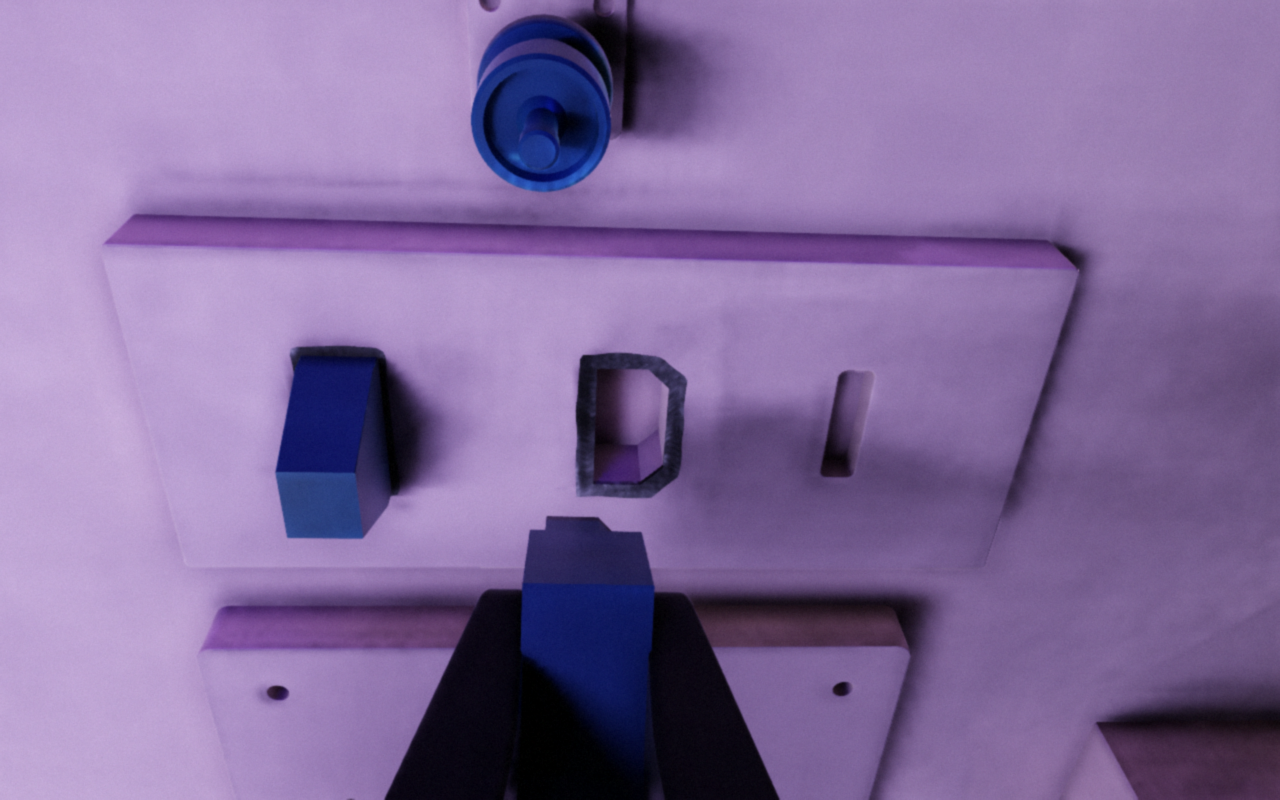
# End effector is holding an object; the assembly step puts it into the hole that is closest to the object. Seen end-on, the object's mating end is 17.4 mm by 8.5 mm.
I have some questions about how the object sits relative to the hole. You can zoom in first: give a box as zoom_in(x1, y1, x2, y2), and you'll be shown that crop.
zoom_in(170, 30, 940, 800)
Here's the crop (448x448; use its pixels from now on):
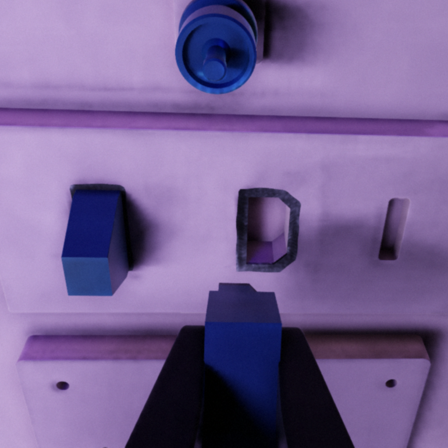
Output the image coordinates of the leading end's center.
(239, 326)
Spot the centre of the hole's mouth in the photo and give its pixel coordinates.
(268, 232)
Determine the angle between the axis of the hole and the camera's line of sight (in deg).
34.5°
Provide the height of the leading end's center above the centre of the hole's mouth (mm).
24.2 mm
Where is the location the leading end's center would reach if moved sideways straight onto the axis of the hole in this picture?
(273, 303)
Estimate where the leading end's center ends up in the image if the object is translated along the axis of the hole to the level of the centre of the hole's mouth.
(239, 252)
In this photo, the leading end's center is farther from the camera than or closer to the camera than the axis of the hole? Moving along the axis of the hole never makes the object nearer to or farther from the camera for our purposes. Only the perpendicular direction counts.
Farther
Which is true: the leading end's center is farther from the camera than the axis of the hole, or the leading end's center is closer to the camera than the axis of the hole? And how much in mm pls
Farther, 5.4 mm
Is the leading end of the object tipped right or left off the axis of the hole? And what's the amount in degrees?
Left, 1.5°
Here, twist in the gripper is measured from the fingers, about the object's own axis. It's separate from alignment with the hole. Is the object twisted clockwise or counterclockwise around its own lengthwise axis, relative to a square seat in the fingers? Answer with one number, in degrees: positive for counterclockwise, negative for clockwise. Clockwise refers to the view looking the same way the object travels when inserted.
-0.3
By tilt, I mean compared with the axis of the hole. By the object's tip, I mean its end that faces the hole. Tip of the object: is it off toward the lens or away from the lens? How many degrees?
Away from the lens, 22.8°
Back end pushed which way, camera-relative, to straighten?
Away from the camera.
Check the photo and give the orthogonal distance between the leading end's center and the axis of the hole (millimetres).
8.7 mm
